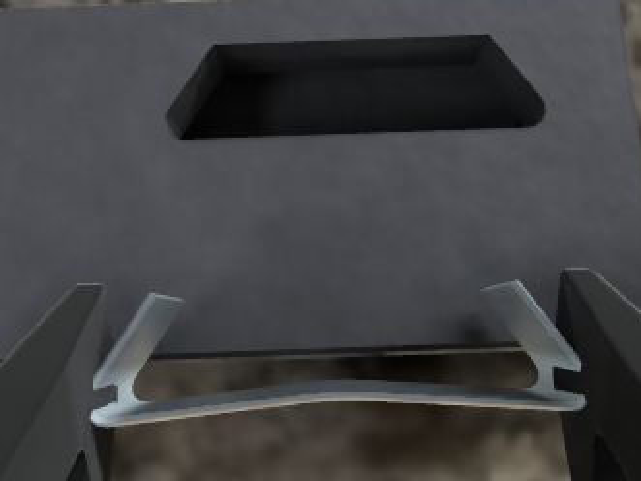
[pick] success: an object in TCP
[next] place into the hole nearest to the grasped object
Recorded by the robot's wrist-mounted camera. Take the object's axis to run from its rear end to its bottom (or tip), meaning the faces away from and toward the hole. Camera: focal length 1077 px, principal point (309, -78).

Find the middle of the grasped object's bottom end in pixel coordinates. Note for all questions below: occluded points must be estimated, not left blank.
(334, 346)
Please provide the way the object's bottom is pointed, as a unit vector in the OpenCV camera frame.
[0.01, 0.35, 0.94]
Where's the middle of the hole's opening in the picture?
(353, 85)
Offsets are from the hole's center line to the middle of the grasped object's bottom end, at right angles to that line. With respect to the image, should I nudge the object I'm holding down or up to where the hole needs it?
up
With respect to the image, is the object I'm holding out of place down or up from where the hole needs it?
down
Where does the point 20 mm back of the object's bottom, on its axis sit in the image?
(336, 350)
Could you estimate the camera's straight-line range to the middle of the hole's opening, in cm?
13.7 cm
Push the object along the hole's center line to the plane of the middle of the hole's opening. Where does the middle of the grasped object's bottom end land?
(334, 347)
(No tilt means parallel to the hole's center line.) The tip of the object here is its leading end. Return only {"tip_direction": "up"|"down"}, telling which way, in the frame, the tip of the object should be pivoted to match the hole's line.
{"tip_direction": "down"}
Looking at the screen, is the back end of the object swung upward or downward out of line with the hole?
downward
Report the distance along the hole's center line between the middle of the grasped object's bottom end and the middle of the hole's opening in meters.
Unclear from nearly end-on: probably 0.0000 to 0.0070 m. A look from the side would help.
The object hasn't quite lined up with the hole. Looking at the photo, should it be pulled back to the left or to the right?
It should be pulled back to the right.
